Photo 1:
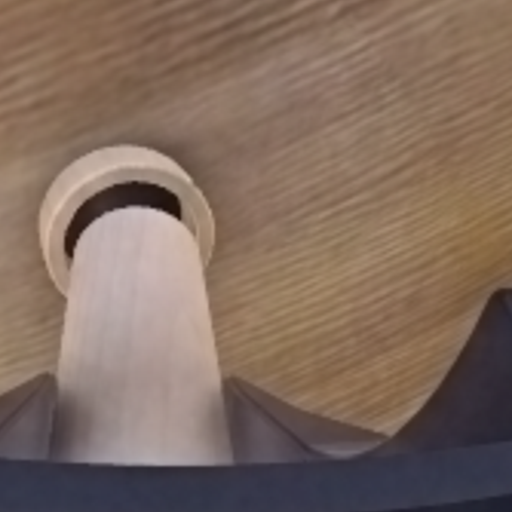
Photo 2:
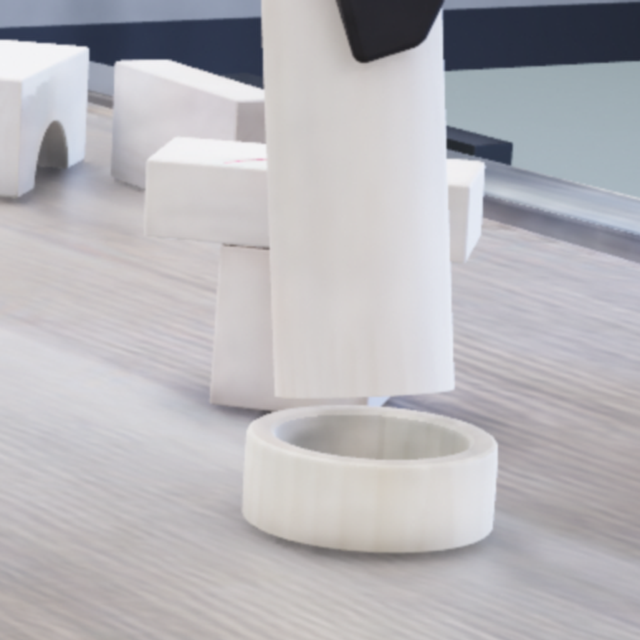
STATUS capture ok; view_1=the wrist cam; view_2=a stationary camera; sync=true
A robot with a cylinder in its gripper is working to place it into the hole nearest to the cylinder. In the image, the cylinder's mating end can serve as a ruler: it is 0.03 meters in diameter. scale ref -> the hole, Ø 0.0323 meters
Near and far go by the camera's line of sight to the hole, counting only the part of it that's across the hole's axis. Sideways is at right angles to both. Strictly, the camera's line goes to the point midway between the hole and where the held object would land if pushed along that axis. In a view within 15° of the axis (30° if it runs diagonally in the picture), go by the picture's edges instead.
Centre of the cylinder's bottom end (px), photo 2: (364, 392)
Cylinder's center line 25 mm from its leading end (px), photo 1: (137, 317)
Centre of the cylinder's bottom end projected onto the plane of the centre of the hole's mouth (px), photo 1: (130, 251)
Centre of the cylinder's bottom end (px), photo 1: (136, 263)
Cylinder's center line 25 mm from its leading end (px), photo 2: (358, 243)
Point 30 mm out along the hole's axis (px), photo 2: (383, 258)
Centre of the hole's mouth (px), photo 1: (131, 244)
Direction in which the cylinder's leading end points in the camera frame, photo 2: [0.04, 1.00, 0.05]
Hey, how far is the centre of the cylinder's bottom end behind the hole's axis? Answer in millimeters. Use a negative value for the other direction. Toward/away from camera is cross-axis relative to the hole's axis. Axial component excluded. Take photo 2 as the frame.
-0.5
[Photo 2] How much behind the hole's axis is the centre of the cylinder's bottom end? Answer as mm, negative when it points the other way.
-0.5
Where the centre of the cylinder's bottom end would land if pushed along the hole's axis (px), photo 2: (362, 433)
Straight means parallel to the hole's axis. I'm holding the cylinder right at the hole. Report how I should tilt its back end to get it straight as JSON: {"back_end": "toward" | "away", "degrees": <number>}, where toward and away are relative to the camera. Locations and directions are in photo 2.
{"back_end": "toward", "degrees": 10}
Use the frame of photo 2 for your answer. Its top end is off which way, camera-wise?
Away from the camera.
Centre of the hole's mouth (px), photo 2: (372, 433)
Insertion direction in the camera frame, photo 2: [-0.05, 0.97, 0.23]
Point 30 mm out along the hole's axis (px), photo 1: (159, 300)
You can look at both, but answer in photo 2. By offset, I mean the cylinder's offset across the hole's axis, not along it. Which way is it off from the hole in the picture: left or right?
Left
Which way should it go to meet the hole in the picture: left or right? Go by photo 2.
Right
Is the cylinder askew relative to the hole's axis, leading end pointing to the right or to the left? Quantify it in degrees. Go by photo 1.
11° right
